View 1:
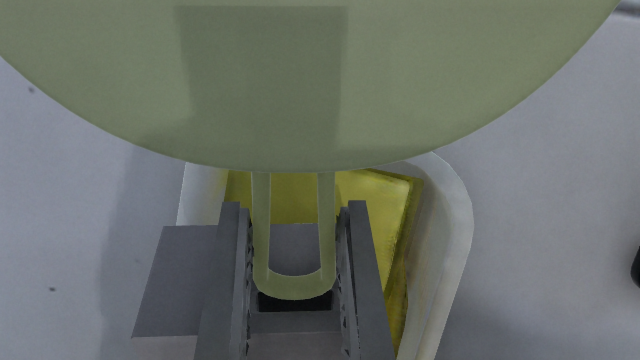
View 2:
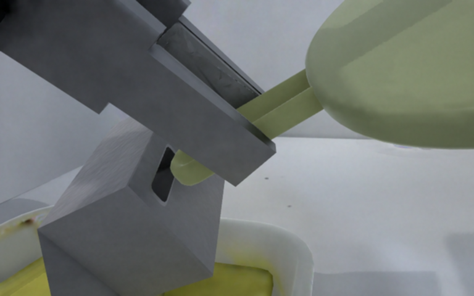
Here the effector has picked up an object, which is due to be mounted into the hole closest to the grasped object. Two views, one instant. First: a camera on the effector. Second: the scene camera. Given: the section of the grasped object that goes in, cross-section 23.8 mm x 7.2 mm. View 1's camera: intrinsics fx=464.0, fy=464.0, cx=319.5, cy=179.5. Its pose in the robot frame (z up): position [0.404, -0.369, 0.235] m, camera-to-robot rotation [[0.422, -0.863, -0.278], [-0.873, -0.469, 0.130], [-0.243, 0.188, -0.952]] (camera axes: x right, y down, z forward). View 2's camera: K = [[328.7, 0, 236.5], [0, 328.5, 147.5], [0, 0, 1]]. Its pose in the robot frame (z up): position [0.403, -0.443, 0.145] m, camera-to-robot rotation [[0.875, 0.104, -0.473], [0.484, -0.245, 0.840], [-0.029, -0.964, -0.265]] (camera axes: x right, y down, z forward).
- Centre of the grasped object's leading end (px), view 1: (295, 292)
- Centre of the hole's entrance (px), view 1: (295, 300)
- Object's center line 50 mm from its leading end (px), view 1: (292, 170)
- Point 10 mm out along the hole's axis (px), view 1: (295, 279)
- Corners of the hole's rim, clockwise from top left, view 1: (256, 291), (333, 289), (336, 310), (254, 312)
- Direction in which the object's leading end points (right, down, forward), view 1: [-0.03, 0.72, 0.69]
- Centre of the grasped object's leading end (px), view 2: (176, 168)
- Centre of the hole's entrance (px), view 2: (166, 172)
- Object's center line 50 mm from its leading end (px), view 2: (305, 91)
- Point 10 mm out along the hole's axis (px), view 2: (190, 161)
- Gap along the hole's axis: 3.9 mm
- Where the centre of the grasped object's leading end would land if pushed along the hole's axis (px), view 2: (167, 172)
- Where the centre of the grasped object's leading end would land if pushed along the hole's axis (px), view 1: (295, 299)
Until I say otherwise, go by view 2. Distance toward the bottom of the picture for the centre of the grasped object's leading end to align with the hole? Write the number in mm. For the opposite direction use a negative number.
-0.2
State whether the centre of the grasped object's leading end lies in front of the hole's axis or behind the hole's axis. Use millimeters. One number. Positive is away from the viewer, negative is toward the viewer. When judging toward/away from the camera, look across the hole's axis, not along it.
+0.2
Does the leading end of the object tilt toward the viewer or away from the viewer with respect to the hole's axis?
Away
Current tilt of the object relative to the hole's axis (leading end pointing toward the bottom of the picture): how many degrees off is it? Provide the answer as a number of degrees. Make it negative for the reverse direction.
+5
